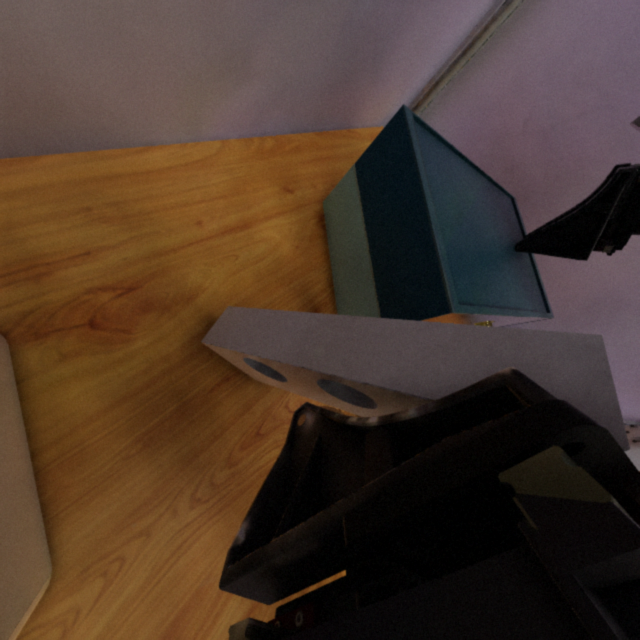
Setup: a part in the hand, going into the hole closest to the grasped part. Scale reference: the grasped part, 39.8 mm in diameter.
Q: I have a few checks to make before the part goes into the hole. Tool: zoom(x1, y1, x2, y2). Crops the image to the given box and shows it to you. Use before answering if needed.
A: zoom(270, 340, 400, 470)
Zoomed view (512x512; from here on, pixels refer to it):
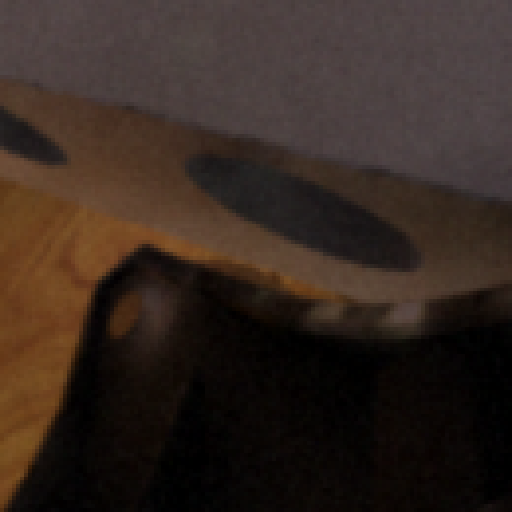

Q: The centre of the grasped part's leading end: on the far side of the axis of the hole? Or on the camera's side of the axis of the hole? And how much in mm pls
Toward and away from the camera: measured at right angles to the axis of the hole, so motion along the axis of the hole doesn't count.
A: Unclear from this view: probably between 4 mm to the camera's side and 7 mm to the far side. A closer look or another angle would help.

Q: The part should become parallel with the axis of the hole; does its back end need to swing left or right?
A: Right

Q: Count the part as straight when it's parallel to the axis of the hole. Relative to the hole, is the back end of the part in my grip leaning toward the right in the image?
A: No

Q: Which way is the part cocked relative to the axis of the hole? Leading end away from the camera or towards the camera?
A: Towards

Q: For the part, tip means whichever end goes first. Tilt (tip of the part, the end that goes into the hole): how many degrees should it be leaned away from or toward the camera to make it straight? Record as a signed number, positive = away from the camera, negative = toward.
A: 4°

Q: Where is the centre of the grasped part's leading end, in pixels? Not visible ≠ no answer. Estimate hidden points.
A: [273, 277]

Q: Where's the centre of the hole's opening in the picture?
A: [299, 215]

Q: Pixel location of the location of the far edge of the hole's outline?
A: [289, 240]

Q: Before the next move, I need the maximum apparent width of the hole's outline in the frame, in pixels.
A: 260 px

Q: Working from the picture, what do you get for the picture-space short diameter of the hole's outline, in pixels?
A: 62 px

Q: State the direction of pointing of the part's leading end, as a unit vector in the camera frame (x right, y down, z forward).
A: [0.52, -0.77, 0.37]

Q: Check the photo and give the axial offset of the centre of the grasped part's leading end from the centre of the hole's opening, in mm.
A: 10 mm

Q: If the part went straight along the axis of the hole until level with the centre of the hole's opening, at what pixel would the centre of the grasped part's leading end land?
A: [294, 219]
